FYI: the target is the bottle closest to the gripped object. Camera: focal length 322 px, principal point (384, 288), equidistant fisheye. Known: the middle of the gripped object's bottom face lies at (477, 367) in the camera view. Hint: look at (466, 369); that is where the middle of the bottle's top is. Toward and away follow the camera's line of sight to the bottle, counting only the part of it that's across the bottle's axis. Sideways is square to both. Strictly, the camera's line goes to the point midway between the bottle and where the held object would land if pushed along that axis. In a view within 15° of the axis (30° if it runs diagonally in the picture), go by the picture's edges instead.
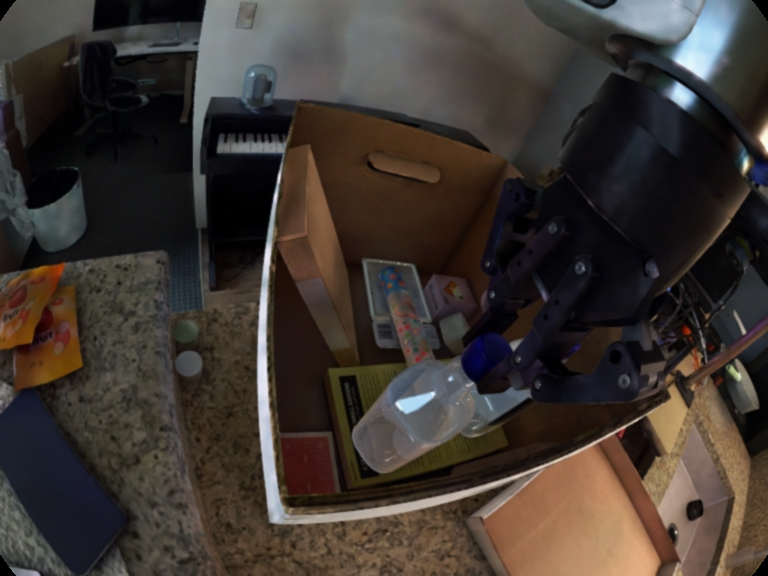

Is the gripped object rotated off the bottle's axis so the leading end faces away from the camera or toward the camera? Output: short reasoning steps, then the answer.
Leading end at (477, 367)
20 mm back along its center line: (497, 351)
If it were straight, that would be at (494, 351)
The difference has a component of 2.6 px away from the camera
At about 1.09 px/mm, that's 2.6 / 1.09 = 2.4 mm
Its rear end leans asin(2.4 / 20) = 7° that way, so its leading end points toward the camera
Answer: Toward
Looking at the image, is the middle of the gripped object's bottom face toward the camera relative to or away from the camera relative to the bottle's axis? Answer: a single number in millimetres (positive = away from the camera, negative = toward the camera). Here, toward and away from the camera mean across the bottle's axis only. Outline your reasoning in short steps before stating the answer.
Leading end at (477, 367), bottle at (466, 369)
Gap along the axis ≈ 4.1 mm
Pushed straight on, it lands at (474, 370)
Its miss has a component of 5.3 px away from the camera
Scale that way ≈ 1.12 px/mm
Offset = 5.3 / 1.12 = 4.7 mm
Answer: 4.7
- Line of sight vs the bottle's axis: 43°
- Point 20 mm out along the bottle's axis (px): (482, 354)
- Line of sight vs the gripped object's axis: 52°
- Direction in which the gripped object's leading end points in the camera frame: [-0.44, 0.63, 0.64]
